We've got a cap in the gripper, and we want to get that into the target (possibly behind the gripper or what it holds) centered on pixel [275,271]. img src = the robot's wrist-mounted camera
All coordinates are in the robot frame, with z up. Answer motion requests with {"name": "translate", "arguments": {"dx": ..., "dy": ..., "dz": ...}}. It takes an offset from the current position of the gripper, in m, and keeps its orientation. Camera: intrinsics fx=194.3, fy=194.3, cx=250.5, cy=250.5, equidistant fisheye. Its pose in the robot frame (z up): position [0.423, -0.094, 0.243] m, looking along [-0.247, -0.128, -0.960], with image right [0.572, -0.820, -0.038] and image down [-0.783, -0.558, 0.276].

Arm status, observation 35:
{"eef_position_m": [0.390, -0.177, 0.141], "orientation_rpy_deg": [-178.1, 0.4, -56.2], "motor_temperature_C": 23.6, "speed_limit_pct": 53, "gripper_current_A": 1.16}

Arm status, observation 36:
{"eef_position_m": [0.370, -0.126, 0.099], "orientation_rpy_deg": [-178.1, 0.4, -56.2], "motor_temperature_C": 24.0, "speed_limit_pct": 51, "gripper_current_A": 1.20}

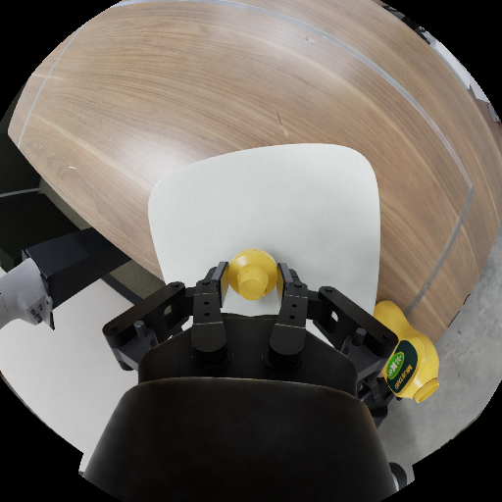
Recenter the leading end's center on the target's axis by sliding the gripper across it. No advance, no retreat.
{"name": "translate", "arguments": {"dx": 0.010, "dy": -0.017, "dz": 0.000}}

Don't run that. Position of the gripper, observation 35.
[0.390, -0.177, 0.141]

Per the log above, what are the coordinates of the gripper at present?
[0.370, -0.126, 0.099]
